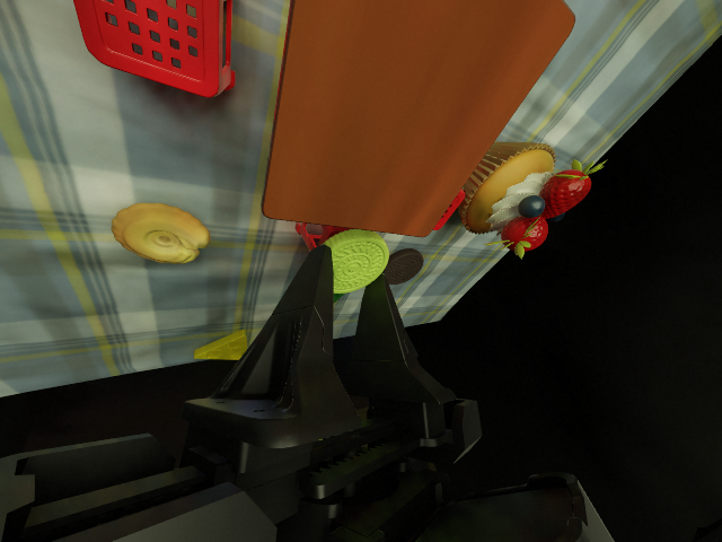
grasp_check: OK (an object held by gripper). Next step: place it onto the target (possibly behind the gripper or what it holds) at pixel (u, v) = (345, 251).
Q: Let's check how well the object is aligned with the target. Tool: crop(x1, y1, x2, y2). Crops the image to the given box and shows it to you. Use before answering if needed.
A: crop(280, 200, 410, 330)
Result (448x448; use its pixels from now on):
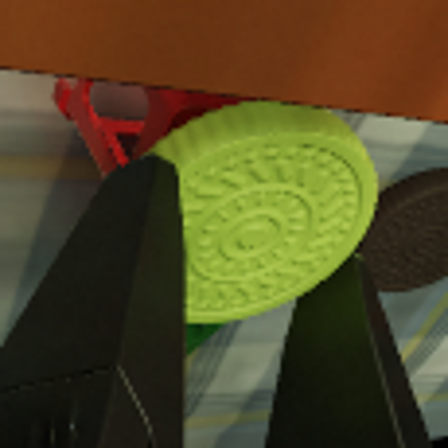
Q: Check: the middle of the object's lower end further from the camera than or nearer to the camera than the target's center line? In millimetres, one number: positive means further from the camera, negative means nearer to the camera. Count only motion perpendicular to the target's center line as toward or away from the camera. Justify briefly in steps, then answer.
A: Leading end at x=238, y=205, target at x=226, y=176
Gap along the axis ≈ 8.4 mm
Pushed straight on, it lands at x=222, y=170
Its miss has a component of 7.2 px nearer to the camera
Scale that way ≈ 4.02 px/mm
Offset = 7.2 / 4.02 = 1.8 mm
So: -1.8
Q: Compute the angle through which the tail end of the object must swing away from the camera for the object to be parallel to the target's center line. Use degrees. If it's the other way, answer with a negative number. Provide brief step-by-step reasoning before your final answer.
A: Leading end at x=238, y=205
10 mm back along its center line: x=258, y=249
If it were straight, that would be at x=257, y=249
The difference has a component of 0.4 px further from the camera
At about 3.87 px/mm, that's 0.4 / 3.87 = 0.1 mm
Its tail end leans asin(0.1 / 10) = 1° that way, so its leading end points nearer to the camera
So: -1
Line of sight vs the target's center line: 47 degrees
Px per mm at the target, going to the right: 5.8
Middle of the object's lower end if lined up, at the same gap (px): x=241, y=211
